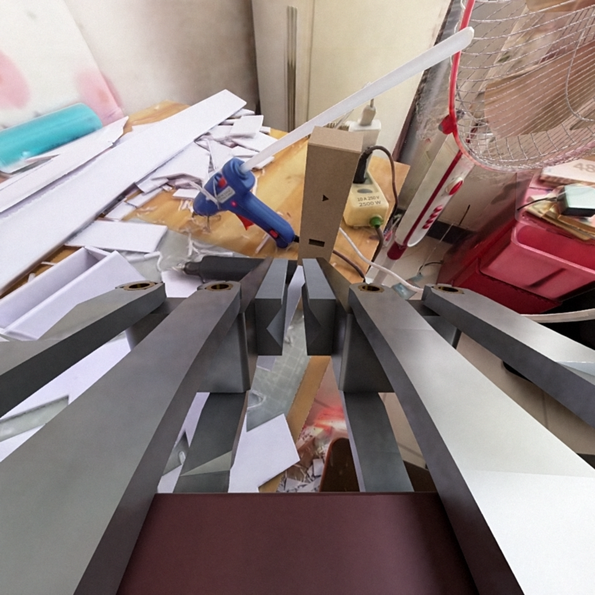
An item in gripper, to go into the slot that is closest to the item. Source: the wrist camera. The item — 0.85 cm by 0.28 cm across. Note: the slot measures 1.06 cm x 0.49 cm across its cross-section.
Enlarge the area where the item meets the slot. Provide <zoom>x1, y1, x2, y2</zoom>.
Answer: <zoom>240, 220, 350, 330</zoom>
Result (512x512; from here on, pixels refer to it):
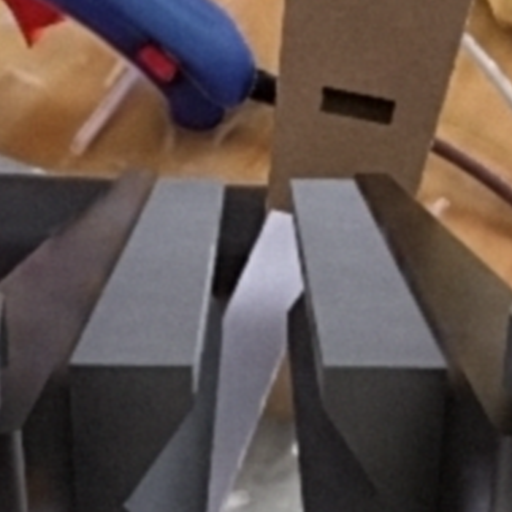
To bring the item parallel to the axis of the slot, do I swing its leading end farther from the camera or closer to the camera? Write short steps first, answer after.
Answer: If it were straight, the item would be seen about 51° from end-on
It's seen about 48° from end-on
Its back end leans 51 - 48 = 3° closer to the camera, so its leading end points farther from the camera
Final answer: Closer
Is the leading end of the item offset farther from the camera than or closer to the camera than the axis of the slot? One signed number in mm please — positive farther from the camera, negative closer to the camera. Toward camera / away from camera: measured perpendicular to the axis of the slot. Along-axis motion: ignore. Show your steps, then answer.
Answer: Leading end at (300, 223), slot at (357, 106)
Gap along the axis ≈ 20.6 mm
Pushed straight in, it lands at (329, 116)
Its miss has a component of 16.8 px farther from the camera
Scale that way ≈ 5.11 px/mm
Offset = 16.8 / 5.11 = 3.3 mm
Final answer: 3.3
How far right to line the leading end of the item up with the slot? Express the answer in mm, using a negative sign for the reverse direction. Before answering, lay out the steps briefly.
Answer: Leading end at (300, 223), slot at (357, 106)
Gap along the axis ≈ 20.6 mm
Pushed straight in, it lands at (329, 116)
Its miss has a component of 24.3 px left
Scale that way ≈ 6.92 px/mm
Offset = 24.3 / 6.92 = 3.5 mm
Final answer: 3.5
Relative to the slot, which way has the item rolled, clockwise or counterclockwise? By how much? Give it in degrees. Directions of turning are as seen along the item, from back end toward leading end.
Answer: Counterclockwise, 2°
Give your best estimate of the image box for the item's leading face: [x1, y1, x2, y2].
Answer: [270, 208, 331, 239]
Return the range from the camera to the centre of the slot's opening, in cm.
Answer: 14.6 cm
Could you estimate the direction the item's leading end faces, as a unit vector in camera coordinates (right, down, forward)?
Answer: [0.31, -0.77, 0.57]
